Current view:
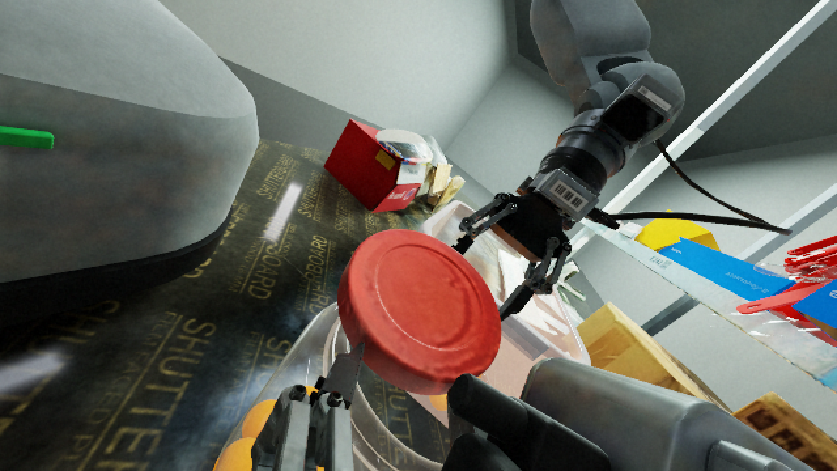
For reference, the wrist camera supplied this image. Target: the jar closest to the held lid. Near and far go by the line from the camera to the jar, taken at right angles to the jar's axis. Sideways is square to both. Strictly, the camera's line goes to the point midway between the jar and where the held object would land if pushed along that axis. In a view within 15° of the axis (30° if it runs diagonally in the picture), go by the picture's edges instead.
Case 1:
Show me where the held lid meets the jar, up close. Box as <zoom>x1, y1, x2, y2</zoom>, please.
<zoom>210, 121, 560, 471</zoom>
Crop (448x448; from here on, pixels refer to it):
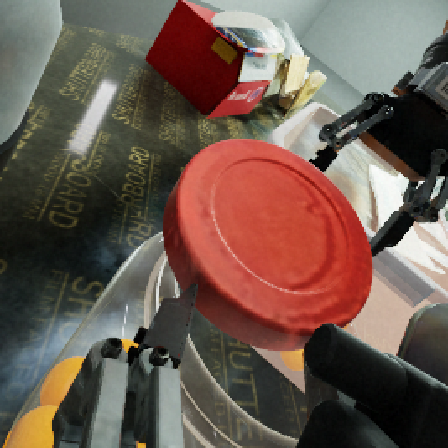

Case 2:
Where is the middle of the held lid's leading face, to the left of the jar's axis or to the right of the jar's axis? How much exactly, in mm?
33.1 mm left

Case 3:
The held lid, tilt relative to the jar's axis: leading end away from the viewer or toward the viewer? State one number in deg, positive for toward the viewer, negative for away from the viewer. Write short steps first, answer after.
If it were straight, the held lid would be seen about 59° from end-on
It's seen about 43° from end-on
Its rear end leans 59 - 43 = 16° toward the viewer, so its leading end points away from the viewer
Answer: -16

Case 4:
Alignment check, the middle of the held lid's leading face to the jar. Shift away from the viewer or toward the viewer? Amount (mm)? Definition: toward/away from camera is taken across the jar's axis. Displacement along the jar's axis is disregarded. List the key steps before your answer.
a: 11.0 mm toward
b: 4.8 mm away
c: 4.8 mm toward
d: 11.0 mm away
Leading end at (266, 237), jar at (277, 307)
Gap along the axis ≈ 21.1 mm
Pushed straight on, it lands at (247, 258)
Its miss has a component of 11.0 px away from the viewer
Scale that way ≈ 1.0 px/mm
Offset = 11.0 / 1.0 = 11.0 mm
Answer: a
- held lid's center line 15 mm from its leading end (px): (278, 224)
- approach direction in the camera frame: [-0.58, 0.74, 0.34]
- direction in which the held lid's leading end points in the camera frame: [-0.46, 0.67, 0.58]
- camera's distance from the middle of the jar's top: 23.0 cm
